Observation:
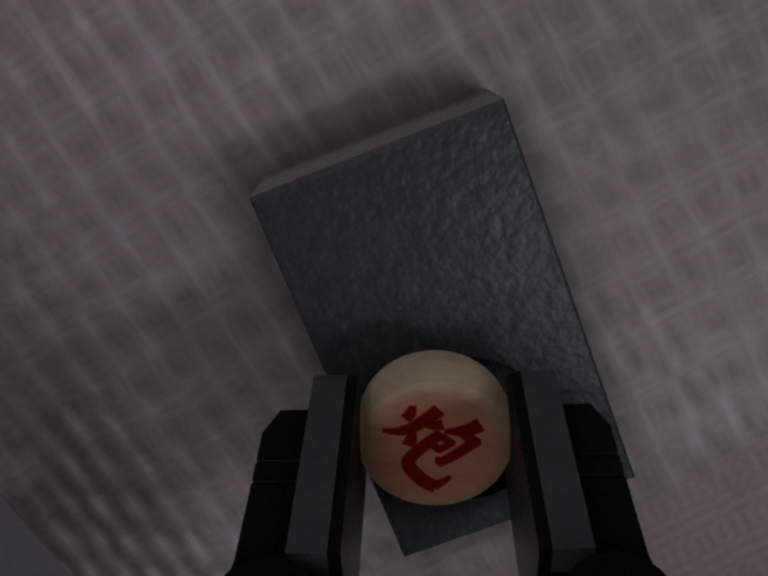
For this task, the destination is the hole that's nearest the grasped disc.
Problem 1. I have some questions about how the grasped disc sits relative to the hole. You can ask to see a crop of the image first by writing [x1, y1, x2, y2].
[210, 170, 610, 570]
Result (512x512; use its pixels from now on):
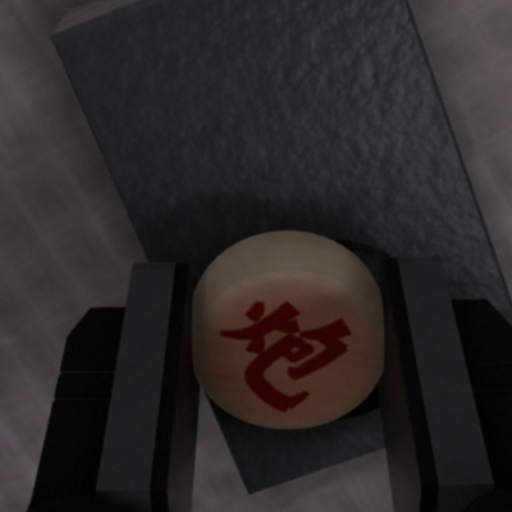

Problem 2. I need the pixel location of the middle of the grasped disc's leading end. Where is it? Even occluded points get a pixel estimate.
(286, 304)

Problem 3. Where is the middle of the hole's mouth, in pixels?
(331, 331)

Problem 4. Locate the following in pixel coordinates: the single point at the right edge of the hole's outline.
(428, 314)

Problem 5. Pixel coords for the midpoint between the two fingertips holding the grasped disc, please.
(287, 355)

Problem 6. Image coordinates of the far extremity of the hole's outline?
(347, 418)

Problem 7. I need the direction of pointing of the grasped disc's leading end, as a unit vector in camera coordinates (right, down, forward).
[0.02, -0.47, 0.88]

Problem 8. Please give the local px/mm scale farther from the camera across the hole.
6.9

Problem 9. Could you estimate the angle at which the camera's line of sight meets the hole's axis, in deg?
25.1°

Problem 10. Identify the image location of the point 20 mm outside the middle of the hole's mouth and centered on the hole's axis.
(347, 403)

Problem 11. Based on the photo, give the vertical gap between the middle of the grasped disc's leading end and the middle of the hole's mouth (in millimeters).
7.0 mm

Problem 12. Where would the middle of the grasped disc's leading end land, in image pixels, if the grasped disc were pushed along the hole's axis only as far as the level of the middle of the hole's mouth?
(283, 283)

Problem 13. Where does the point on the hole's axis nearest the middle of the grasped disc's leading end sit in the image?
(336, 354)

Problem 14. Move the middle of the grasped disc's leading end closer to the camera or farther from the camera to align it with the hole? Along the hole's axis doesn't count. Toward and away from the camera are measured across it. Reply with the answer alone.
farther

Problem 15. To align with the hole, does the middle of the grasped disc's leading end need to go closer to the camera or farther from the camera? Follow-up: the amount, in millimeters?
farther, 8.0 mm

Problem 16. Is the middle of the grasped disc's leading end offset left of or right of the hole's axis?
left

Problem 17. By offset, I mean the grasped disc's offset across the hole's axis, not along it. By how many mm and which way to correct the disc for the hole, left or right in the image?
5.1 mm right

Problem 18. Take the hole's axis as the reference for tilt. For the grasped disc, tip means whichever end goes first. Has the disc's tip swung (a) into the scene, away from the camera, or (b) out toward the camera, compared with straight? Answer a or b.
b

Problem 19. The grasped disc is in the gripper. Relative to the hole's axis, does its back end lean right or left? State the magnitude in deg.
left, 4.0°

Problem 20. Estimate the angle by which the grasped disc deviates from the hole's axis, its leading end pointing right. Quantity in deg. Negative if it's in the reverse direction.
4.0
